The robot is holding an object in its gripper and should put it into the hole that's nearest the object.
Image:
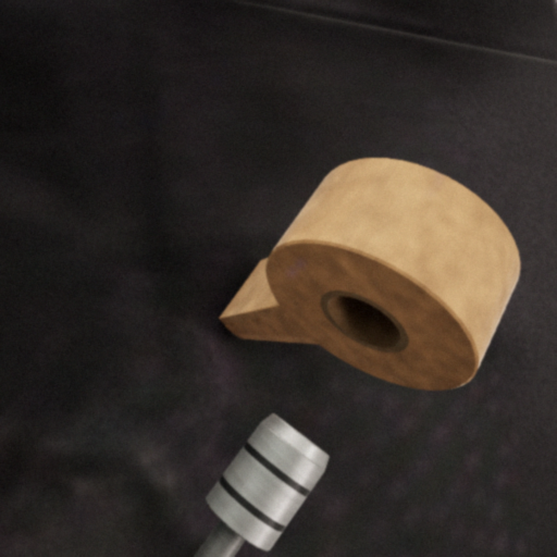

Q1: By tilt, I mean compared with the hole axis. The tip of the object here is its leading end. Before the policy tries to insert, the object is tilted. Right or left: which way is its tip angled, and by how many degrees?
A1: Right, 5 degrees
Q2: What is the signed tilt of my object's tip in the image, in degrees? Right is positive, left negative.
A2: 5°
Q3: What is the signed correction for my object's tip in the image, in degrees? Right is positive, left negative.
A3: -5°
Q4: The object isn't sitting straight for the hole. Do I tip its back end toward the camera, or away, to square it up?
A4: Toward
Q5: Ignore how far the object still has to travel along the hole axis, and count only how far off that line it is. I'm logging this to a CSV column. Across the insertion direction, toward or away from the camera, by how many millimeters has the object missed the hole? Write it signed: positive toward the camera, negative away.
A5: 2.1
